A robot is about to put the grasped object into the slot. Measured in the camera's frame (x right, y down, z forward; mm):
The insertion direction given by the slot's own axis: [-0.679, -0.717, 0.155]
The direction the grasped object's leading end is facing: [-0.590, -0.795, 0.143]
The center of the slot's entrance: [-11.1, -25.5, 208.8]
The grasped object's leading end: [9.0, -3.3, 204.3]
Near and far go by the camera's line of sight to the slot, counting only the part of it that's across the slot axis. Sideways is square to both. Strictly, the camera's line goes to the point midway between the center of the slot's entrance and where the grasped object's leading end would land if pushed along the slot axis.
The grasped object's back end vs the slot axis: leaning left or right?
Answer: Left
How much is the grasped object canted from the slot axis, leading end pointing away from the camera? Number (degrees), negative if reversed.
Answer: 0
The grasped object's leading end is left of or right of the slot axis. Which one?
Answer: Left
